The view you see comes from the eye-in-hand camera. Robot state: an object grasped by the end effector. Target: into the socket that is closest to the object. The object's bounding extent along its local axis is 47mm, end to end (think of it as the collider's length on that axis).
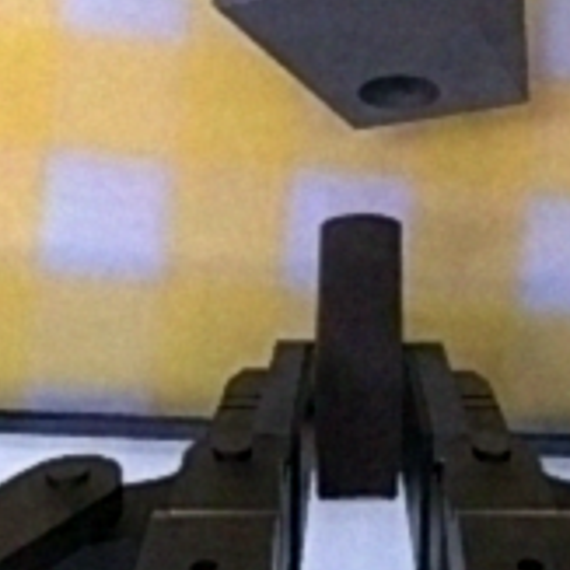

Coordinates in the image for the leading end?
(360, 225)
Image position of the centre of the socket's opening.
(398, 93)
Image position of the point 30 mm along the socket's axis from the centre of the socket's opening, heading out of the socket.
(397, 239)
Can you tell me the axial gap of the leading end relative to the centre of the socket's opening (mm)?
27.9
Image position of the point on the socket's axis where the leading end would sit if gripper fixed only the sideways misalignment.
(397, 228)
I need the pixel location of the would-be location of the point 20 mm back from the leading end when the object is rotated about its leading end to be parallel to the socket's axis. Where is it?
(357, 334)
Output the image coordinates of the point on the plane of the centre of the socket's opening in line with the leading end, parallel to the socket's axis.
(363, 88)
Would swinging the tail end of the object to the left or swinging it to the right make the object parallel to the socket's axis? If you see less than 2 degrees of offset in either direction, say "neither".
neither
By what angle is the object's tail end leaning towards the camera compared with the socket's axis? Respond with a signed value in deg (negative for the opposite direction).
5
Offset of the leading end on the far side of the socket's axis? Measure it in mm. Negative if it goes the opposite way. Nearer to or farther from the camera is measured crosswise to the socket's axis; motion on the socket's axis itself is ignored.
-1.7
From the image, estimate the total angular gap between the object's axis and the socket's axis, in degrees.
5
